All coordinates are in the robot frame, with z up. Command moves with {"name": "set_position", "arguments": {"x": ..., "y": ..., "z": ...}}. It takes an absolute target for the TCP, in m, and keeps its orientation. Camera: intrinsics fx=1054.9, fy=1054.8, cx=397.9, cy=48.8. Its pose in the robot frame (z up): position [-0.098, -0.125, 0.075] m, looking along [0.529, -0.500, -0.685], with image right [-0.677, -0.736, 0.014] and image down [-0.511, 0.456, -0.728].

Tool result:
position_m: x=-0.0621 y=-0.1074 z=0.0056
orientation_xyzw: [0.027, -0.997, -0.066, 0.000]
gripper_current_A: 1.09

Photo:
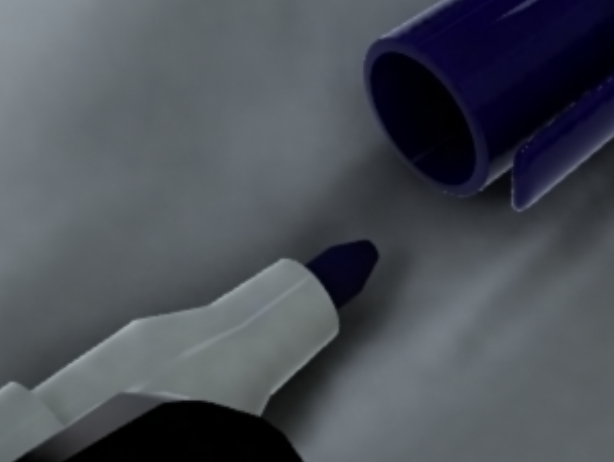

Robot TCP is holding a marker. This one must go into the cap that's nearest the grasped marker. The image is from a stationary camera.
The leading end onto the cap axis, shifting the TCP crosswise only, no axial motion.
{"name": "set_position", "arguments": {"x": -0.0571, "y": -0.1074, "z": 0.0096}}
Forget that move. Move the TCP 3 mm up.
{"name": "set_position", "arguments": {"x": -0.0621, "y": -0.1074, "z": 0.0086}}
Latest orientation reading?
[0.027, -0.997, -0.066, 0.000]
